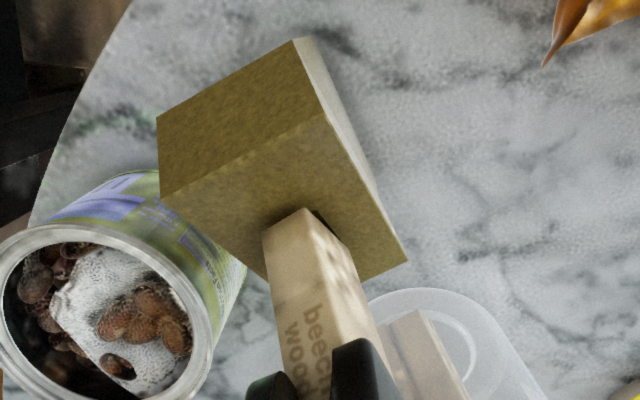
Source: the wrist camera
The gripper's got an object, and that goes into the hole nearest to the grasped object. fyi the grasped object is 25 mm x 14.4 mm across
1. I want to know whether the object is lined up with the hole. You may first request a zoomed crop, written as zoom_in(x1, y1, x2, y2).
zoom_in(180, 120, 430, 370)
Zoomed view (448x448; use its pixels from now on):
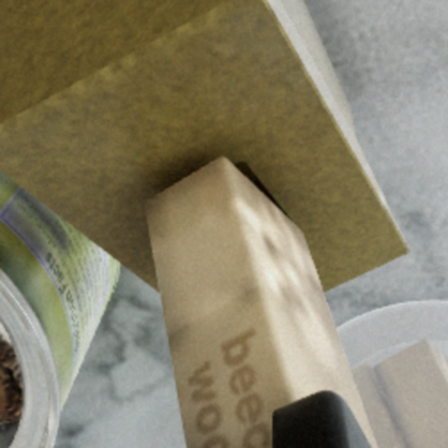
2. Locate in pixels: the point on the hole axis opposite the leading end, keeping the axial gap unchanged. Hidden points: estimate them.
[235, 239]
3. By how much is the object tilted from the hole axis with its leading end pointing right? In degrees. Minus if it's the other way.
2.0
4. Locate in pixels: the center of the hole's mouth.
[230, 224]
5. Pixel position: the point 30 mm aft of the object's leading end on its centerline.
[273, 393]
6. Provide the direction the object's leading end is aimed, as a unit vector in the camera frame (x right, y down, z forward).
[-0.22, -0.69, 0.69]
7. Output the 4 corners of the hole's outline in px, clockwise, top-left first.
[144, 209], [243, 159], [305, 238], [220, 279]
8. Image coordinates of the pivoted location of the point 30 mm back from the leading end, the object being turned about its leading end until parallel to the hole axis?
[284, 398]
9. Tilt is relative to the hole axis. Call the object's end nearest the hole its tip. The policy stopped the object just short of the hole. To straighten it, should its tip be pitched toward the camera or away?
Its tip should be pitched toward the camera.
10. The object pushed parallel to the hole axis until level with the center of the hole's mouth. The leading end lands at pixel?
[222, 201]
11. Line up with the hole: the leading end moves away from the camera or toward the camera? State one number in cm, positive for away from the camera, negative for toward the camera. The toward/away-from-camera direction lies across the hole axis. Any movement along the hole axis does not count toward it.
0.70
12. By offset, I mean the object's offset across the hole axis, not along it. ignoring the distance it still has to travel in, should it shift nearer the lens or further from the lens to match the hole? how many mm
further from the lens, 7.0 mm
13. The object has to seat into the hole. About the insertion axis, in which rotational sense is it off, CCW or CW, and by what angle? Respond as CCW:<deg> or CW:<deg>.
CCW:6.3
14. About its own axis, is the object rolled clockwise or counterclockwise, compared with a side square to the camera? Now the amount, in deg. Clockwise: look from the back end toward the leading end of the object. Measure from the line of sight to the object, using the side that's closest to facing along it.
counterclockwise, 22.9°
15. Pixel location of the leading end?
[227, 216]
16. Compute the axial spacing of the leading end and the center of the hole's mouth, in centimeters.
0.30 cm
